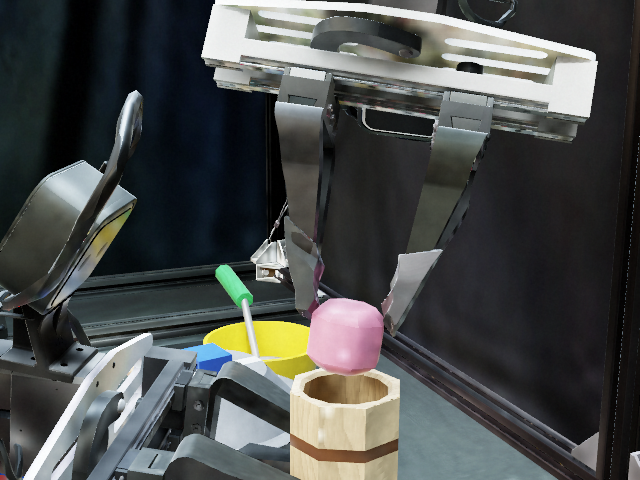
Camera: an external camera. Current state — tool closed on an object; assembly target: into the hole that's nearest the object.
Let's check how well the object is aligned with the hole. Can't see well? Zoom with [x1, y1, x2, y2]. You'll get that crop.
[250, 220, 460, 430]
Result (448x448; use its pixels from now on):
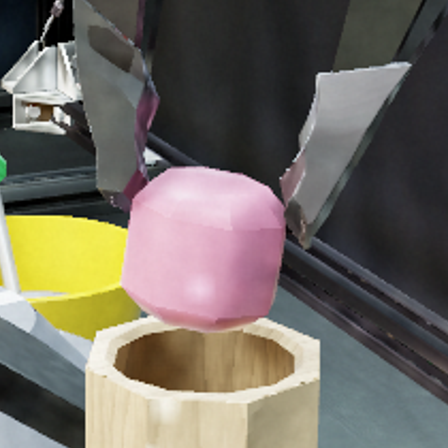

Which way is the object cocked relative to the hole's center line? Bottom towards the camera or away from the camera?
towards

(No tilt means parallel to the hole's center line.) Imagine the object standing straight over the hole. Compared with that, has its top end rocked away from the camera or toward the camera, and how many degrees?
Away from the camera, 3 degrees.

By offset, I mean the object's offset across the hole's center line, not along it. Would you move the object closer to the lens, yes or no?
No

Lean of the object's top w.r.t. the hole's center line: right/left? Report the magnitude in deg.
8° right

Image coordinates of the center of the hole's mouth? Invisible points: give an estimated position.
[205, 353]

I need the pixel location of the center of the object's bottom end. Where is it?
[194, 314]

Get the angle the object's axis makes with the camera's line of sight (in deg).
72

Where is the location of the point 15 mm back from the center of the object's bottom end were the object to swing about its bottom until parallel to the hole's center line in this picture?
[195, 235]

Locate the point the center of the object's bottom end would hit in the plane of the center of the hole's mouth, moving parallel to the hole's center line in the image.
[194, 358]
